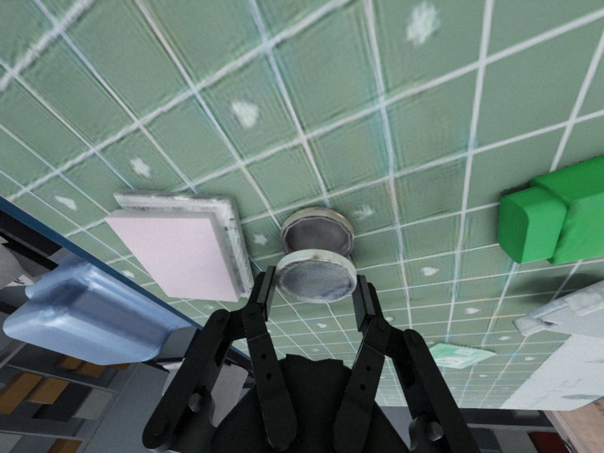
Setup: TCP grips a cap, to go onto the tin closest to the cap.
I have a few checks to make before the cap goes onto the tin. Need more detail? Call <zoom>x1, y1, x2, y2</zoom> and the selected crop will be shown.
<zoom>220, 190, 370, 340</zoom>
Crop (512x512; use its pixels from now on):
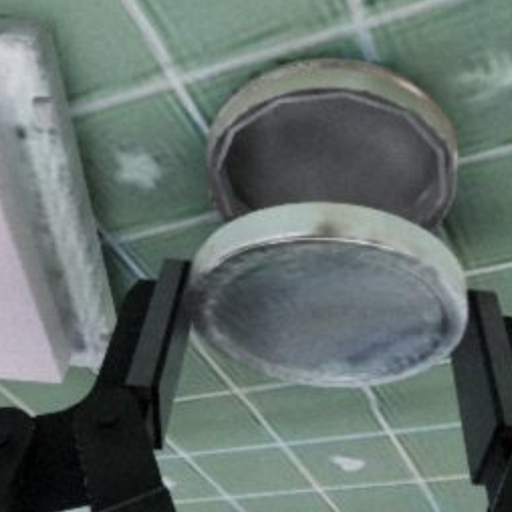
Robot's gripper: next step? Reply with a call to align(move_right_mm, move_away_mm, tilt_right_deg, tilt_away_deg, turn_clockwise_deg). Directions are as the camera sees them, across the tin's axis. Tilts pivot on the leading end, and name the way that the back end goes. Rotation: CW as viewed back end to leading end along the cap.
align(0.0, -15.1, 0, -3, 0)
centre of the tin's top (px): (329, 186)
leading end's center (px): (325, 290)
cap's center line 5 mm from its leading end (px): (325, 308)
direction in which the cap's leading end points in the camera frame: [0.08, -0.68, 0.73]
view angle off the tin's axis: 45°
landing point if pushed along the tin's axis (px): (327, 226)
